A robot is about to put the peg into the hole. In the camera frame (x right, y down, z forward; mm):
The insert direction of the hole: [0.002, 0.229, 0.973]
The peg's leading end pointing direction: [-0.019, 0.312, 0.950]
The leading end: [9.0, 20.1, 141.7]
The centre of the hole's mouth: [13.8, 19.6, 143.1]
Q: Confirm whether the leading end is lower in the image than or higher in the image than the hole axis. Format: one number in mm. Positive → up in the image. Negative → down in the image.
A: -0.8
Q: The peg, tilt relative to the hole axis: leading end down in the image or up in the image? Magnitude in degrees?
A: down, 5°
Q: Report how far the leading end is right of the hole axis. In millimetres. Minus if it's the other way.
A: -4.8
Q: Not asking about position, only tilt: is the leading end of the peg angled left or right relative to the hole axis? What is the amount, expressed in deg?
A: left, 1°
